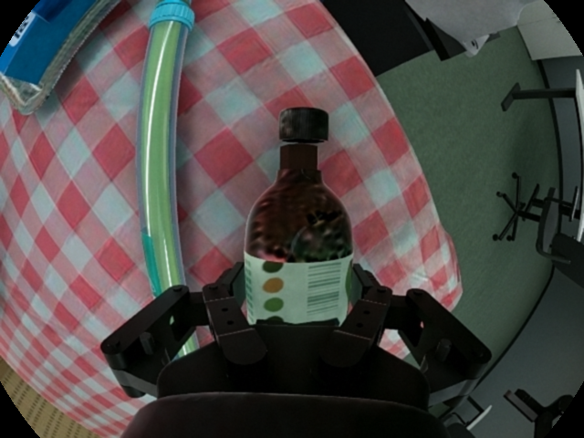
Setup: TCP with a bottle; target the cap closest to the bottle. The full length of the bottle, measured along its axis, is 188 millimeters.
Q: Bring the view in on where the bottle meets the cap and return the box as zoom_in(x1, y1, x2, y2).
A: zoom_in(210, 90, 380, 260)
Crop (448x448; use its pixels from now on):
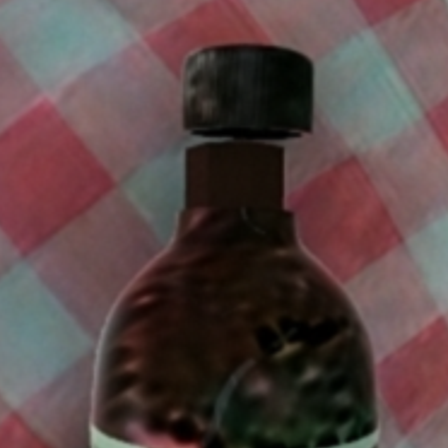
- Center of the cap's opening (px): x=247, y=133
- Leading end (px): x=236, y=151
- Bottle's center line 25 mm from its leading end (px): x=236, y=261
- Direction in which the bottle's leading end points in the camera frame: [0.01, -0.99, -0.10]
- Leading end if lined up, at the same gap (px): x=246, y=149
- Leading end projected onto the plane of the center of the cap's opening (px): x=237, y=135
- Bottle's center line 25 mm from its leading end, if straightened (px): x=234, y=260
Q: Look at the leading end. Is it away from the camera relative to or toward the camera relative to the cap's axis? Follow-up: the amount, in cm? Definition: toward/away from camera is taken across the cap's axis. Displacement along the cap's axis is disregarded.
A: Can't tell exactly from this view: probably between 0.0 cm and 2.2 cm away. A closer look or another angle would help.
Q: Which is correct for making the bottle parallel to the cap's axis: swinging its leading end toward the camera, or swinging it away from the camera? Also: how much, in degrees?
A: 8° toward
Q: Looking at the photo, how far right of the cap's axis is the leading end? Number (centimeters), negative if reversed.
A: -0.2
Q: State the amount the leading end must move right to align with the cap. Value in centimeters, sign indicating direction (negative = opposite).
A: 0.2
